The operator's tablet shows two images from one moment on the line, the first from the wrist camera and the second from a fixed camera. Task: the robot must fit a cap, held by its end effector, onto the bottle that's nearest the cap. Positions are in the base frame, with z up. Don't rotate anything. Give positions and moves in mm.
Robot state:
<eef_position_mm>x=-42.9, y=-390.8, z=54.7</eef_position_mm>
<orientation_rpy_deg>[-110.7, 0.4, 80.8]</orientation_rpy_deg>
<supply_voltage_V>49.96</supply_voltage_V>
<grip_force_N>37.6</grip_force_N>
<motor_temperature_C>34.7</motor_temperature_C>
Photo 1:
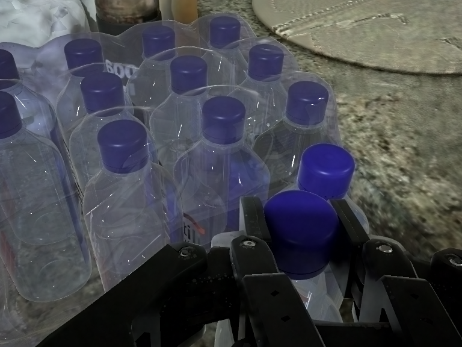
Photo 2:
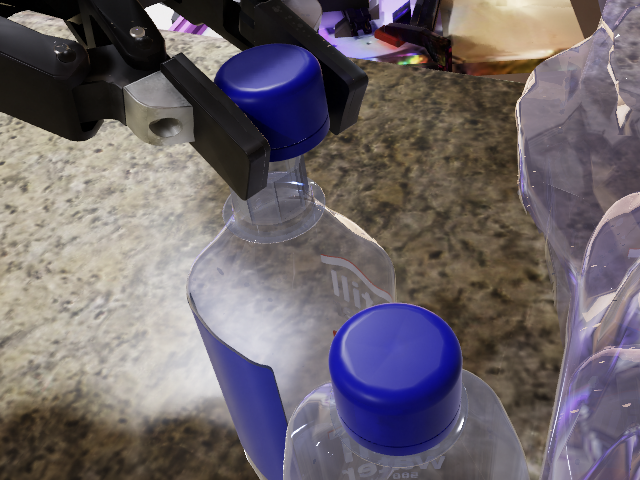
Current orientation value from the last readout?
[-110.7, 0.4, 80.8]
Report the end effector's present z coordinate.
54.7 mm
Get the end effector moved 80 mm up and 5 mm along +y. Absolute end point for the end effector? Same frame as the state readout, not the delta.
x=-42.9, y=-385.8, z=134.7
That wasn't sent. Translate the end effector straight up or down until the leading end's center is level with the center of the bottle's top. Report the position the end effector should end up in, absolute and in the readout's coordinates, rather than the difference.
x=-42.9, y=-390.8, z=43.3
